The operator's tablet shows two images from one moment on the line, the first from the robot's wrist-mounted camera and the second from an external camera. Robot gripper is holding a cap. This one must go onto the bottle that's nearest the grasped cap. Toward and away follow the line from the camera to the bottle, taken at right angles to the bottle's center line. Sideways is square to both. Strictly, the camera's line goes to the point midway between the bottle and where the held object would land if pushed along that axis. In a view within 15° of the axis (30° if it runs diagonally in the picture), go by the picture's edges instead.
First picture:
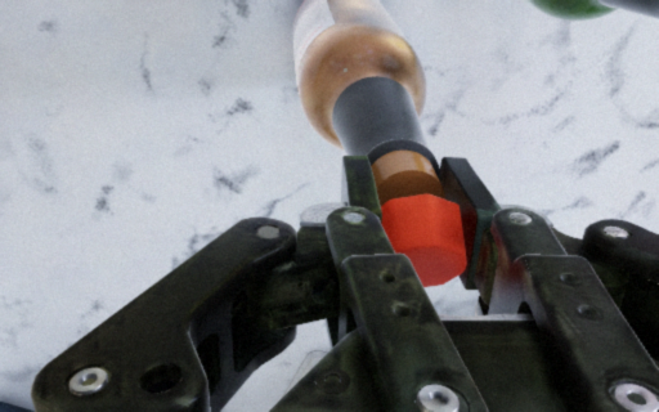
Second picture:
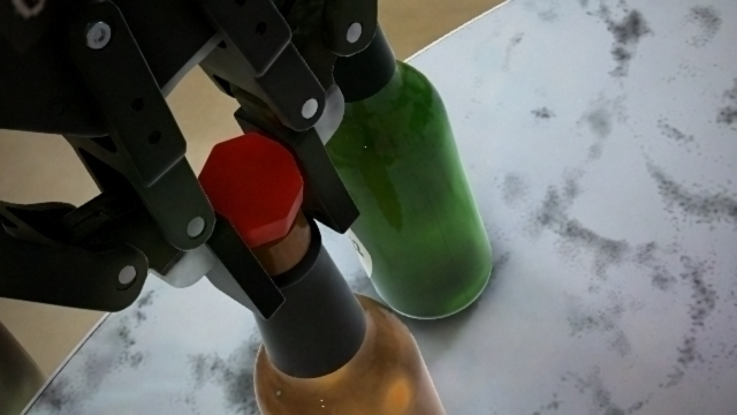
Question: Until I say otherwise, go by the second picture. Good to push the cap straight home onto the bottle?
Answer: Not yet. Swing the cap's rear end 8° left and 25° away from the camera, pivoting on its leading end. Then push it straight on.
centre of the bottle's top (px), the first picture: (408, 203)
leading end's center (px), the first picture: (414, 220)
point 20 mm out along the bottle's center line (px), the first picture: (424, 244)
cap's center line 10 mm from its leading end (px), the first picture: (418, 254)
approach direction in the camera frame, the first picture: [-0.08, -0.51, 0.86]
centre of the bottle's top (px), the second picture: (258, 217)
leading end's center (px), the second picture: (249, 198)
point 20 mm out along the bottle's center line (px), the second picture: (231, 168)
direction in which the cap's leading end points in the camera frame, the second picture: [-0.09, 0.30, 0.95]
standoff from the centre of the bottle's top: 8.2 mm
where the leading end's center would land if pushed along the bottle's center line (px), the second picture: (260, 218)
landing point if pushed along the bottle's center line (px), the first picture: (408, 204)

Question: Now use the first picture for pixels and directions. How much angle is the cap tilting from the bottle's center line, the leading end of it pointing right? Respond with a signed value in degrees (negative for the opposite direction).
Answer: 11
